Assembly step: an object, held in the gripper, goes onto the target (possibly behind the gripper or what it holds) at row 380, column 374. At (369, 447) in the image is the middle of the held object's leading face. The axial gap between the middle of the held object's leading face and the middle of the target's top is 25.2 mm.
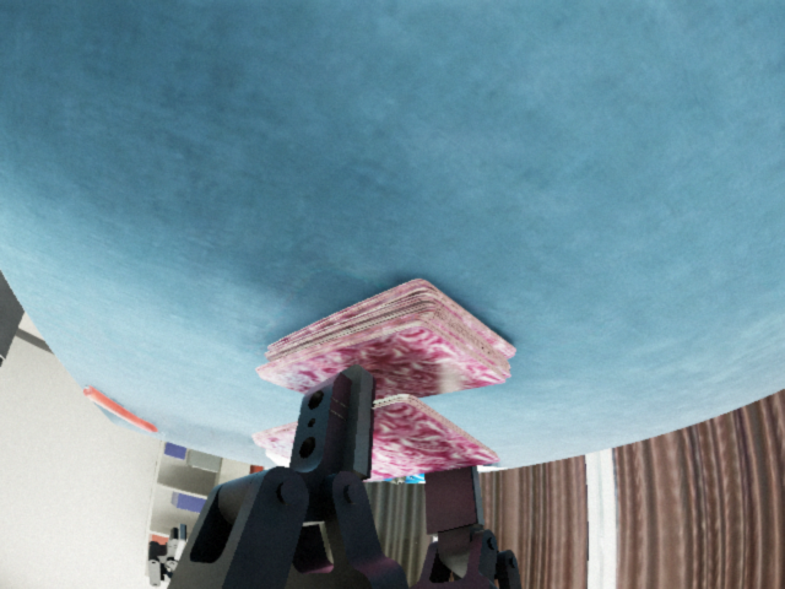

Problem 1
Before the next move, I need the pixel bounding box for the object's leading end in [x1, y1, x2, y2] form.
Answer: [267, 397, 492, 475]
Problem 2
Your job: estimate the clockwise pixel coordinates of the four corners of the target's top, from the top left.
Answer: (252, 374), (419, 319), (509, 380), (350, 411)
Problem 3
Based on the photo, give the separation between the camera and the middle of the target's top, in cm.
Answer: 14.9 cm
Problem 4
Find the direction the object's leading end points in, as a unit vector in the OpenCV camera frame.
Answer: [0.13, -0.72, 0.69]
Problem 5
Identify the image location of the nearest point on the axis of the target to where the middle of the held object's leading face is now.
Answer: (369, 443)
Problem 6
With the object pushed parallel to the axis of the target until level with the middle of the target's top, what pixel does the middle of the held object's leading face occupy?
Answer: (374, 387)
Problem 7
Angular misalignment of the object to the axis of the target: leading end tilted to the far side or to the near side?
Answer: Far side
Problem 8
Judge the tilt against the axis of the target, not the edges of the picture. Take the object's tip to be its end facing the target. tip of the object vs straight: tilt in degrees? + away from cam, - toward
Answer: +10.7°
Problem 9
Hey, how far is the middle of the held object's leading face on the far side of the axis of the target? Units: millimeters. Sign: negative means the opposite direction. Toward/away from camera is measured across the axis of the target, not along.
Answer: +9
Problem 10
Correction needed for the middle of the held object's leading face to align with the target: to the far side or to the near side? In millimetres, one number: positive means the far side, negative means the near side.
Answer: -9
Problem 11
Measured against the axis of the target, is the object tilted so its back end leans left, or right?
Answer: Left
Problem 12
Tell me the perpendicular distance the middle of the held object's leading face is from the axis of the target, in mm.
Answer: 9 mm
